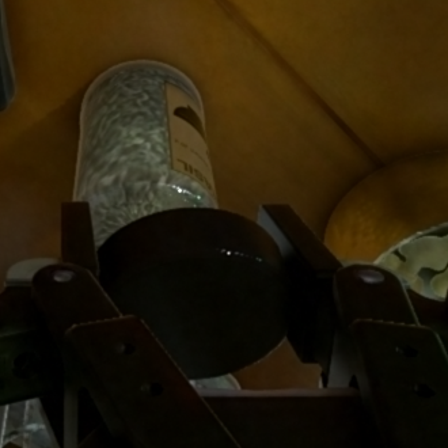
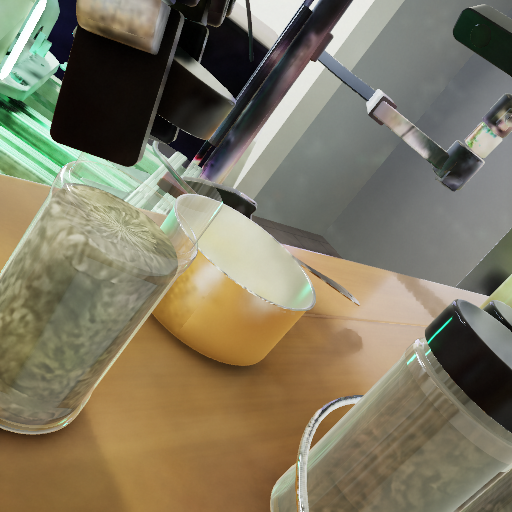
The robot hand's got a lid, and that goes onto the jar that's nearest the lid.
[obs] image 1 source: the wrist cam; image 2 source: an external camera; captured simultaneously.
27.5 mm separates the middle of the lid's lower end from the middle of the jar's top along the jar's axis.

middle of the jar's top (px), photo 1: [144, 247]
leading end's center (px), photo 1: [183, 277]
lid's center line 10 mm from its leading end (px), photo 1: [190, 312]
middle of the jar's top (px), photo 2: [135, 206]
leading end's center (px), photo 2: [144, 86]
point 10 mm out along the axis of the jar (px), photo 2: [154, 178]
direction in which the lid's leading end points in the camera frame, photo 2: [-0.63, 0.73, 0.25]
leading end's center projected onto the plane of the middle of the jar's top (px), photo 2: [94, 166]
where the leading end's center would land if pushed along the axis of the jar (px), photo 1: [176, 203]
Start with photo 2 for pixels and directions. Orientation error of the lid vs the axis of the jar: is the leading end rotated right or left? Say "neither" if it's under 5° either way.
neither
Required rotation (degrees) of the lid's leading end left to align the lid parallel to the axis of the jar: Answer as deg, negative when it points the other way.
-4
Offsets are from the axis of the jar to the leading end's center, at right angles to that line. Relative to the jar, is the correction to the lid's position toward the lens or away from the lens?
Toward the lens
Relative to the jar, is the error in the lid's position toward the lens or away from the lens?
Away from the lens
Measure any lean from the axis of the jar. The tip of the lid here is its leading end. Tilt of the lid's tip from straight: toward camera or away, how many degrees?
Toward, 4°
